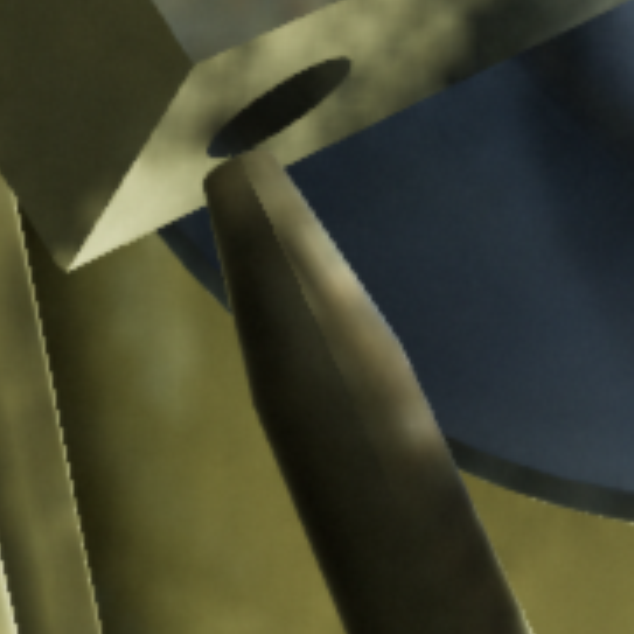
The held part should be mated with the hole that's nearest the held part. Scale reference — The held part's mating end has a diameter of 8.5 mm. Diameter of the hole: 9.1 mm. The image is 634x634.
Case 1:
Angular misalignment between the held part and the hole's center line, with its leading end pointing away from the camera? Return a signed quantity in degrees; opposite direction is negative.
2
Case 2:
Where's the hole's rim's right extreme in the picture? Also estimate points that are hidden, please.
(352, 60)
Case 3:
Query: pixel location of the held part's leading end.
(235, 164)
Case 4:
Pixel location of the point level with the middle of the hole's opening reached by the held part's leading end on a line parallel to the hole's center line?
(220, 141)
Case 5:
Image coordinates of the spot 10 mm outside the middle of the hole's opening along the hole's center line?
(379, 266)
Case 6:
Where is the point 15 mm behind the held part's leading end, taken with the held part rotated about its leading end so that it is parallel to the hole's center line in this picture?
(386, 404)
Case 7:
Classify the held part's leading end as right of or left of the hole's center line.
Left
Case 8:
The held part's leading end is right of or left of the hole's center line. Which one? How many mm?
3.5 mm left
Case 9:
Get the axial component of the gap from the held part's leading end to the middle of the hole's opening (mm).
1.5
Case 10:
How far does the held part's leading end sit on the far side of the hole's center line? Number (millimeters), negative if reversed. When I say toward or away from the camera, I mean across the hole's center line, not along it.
-1.1
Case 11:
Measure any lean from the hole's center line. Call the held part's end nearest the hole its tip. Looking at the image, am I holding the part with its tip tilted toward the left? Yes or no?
No
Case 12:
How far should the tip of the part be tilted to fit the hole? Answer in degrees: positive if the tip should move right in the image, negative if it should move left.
-9°
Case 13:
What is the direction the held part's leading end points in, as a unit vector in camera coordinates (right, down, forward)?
[-0.39, -0.92, 0.07]
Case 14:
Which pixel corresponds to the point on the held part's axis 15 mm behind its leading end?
(347, 424)
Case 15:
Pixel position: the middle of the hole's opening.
(279, 108)
